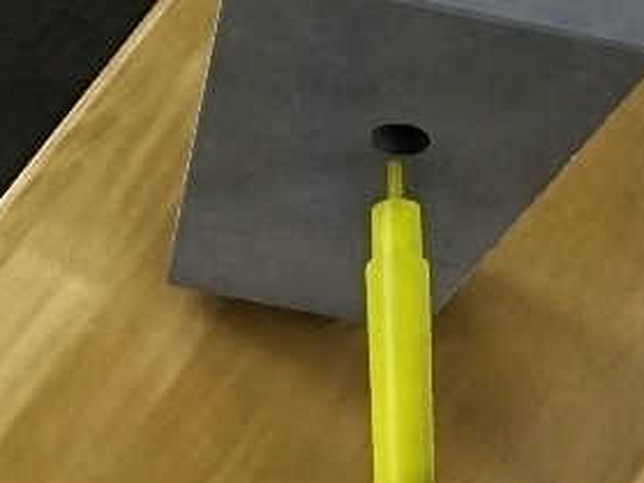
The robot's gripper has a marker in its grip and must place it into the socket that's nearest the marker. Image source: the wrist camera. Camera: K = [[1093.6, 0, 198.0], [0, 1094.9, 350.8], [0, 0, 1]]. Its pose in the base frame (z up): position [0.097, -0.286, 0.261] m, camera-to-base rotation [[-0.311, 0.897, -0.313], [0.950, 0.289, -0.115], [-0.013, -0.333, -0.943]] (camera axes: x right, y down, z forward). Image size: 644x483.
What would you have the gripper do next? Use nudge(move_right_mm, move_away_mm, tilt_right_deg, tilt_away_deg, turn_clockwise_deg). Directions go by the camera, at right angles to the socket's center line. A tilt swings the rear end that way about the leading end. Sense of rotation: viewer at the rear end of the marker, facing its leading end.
nudge(0.5, -4.2, -8, -1, 0)

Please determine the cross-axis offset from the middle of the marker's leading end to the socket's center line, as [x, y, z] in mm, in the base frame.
[0.0, 0.1, 4.2]

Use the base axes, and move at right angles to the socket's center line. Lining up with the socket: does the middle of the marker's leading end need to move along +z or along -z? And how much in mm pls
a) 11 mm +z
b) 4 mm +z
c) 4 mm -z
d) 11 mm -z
b

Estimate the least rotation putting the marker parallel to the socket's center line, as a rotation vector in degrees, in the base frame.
[0, 0, -8]
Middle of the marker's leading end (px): (394, 161)
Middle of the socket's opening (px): (399, 140)
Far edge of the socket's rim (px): (397, 155)
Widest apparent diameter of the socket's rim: 61 px
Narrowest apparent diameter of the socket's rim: 32 px
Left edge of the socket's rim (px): (369, 137)
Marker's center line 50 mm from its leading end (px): (403, 430)
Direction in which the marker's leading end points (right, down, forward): [0.03, -0.94, 0.34]
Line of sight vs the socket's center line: 58.8 deg
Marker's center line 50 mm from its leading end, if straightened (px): (362, 427)
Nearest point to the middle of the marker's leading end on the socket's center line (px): (398, 149)
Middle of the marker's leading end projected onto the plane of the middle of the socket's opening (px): (395, 152)
